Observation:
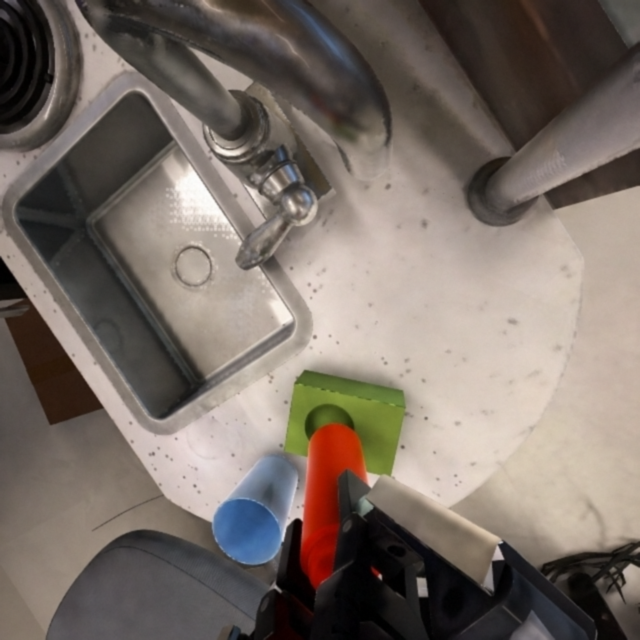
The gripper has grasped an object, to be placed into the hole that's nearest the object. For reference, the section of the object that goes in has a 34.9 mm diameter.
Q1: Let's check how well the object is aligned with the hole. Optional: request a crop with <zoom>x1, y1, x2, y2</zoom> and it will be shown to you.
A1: <zoom>260, 370, 390, 500</zoom>
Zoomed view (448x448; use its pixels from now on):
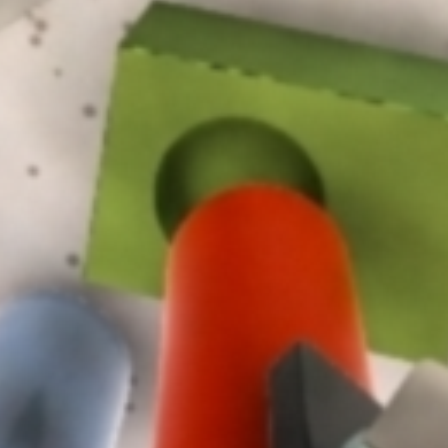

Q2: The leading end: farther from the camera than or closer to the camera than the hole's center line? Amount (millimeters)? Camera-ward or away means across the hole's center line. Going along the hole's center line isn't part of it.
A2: 3.0 mm farther

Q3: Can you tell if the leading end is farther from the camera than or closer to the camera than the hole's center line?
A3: farther

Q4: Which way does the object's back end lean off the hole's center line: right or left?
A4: right

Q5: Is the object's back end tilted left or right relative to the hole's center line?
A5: right

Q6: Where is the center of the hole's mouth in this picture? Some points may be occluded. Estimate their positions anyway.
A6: (238, 201)

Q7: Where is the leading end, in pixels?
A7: (257, 267)

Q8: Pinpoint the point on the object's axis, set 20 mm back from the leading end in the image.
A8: (262, 323)

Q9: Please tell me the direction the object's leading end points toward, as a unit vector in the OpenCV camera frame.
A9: [0.00, -0.13, 0.99]

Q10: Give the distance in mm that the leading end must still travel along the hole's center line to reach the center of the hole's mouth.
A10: 16.6 mm

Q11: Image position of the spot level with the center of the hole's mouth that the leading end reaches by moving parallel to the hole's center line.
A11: (269, 226)
